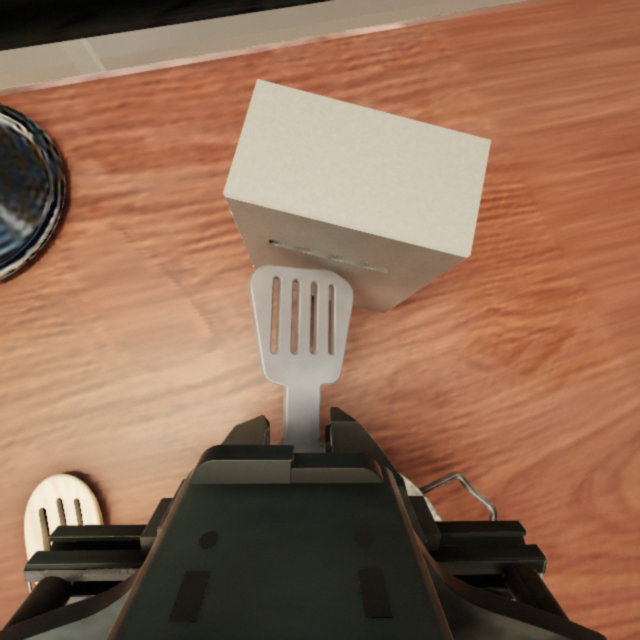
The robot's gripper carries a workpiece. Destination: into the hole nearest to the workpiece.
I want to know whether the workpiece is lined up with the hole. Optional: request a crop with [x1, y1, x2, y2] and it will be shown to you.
[180, 190, 510, 520]
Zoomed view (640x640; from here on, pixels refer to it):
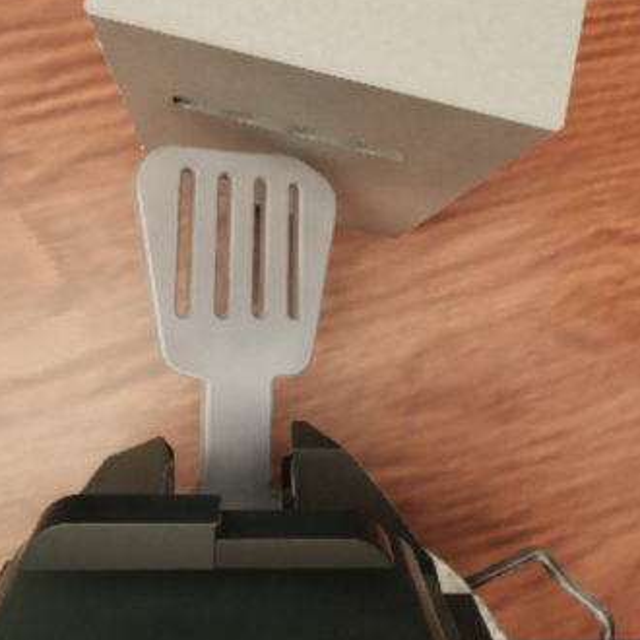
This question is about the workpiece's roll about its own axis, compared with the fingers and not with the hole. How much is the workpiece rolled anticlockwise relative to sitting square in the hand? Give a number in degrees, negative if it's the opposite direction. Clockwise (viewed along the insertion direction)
-25
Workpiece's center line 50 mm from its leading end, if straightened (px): (171, 428)
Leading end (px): (241, 148)
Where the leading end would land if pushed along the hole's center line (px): (245, 134)
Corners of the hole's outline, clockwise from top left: (171, 95), (411, 155), (404, 162), (173, 105)
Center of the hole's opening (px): (290, 129)
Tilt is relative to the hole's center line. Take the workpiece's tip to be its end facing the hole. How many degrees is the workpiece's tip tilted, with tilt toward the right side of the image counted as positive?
-12°
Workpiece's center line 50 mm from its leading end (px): (234, 435)
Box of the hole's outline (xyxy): [171, 95, 411, 162]
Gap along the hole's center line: 2.8 mm
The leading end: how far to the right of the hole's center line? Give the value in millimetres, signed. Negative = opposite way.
-7.4
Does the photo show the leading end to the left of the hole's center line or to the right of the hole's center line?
Left
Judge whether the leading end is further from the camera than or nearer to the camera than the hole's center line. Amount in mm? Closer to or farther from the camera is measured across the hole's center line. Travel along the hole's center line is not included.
Further, 8.5 mm
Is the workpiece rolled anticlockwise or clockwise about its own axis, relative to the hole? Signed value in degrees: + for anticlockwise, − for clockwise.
-24
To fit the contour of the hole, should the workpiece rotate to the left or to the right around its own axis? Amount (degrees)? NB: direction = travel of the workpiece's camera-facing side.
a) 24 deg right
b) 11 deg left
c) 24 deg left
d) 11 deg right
c
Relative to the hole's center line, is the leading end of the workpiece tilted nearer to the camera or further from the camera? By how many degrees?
Nearer, 1 deg
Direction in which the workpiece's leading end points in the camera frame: [0.02, -0.99, 0.13]
